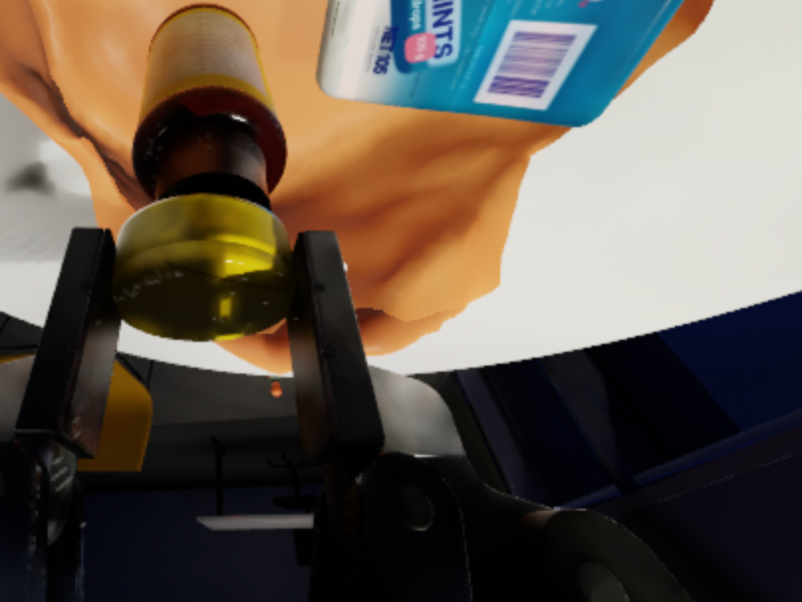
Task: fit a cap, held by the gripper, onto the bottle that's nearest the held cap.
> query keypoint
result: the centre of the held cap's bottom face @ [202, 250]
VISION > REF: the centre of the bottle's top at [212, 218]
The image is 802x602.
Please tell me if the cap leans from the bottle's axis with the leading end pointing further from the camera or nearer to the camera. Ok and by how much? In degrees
7° nearer
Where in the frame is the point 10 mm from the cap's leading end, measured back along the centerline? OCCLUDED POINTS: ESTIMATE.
[203, 288]
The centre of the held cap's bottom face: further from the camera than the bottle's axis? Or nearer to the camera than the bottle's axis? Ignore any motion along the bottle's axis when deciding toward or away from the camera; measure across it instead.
nearer
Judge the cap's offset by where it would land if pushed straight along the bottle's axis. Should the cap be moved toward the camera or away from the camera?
away from the camera
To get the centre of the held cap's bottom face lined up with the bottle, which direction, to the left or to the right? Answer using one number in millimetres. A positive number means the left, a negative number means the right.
-3
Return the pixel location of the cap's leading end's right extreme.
[287, 247]
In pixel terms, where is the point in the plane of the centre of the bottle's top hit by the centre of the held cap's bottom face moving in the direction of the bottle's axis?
[201, 201]
